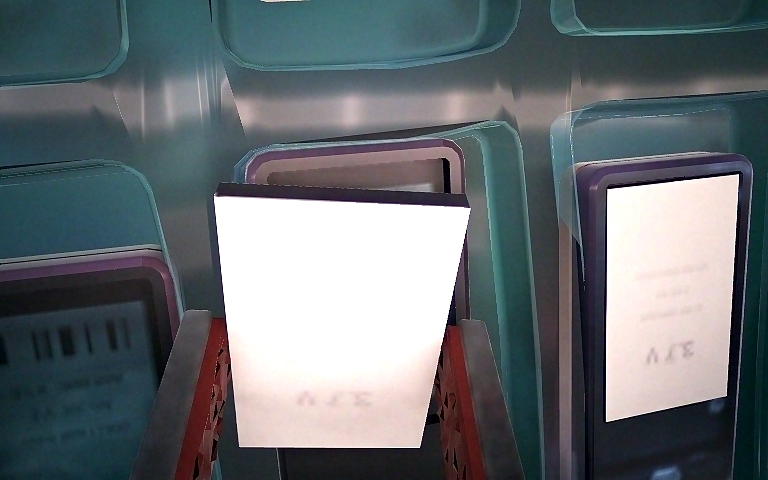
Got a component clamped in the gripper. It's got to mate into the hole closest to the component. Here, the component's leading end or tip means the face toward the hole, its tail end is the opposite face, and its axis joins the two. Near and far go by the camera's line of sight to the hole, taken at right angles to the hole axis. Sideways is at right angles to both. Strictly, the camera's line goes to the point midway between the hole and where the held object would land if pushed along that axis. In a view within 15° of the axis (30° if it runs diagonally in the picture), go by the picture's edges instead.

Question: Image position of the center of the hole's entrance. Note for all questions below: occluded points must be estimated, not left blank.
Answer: (371, 306)
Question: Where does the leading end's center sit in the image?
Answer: (337, 329)
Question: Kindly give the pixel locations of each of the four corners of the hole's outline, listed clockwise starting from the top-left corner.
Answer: (265, 171), (451, 156), (460, 419), (294, 451)
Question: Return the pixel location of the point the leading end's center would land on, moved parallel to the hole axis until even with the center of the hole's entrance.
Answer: (322, 299)
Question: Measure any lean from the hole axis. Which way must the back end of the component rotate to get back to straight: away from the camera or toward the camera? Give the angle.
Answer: Toward the camera, 18.0°
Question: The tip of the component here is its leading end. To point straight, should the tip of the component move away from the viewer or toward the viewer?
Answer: away
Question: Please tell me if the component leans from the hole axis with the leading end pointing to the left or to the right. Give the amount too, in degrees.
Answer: right, 20.6 degrees
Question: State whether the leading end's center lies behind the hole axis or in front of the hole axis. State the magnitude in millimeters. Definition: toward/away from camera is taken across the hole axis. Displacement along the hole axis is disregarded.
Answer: in front, 8.1 mm
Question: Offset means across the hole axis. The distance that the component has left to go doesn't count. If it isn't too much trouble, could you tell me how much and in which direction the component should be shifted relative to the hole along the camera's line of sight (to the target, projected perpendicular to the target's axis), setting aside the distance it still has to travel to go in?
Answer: 8.1 mm away from the camera
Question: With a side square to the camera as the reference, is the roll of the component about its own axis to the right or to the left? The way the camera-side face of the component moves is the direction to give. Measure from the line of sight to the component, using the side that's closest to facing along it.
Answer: right
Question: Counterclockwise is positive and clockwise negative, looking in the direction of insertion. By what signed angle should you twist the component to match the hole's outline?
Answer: +4.9°
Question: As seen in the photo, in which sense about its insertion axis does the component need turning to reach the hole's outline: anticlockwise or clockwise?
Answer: anticlockwise
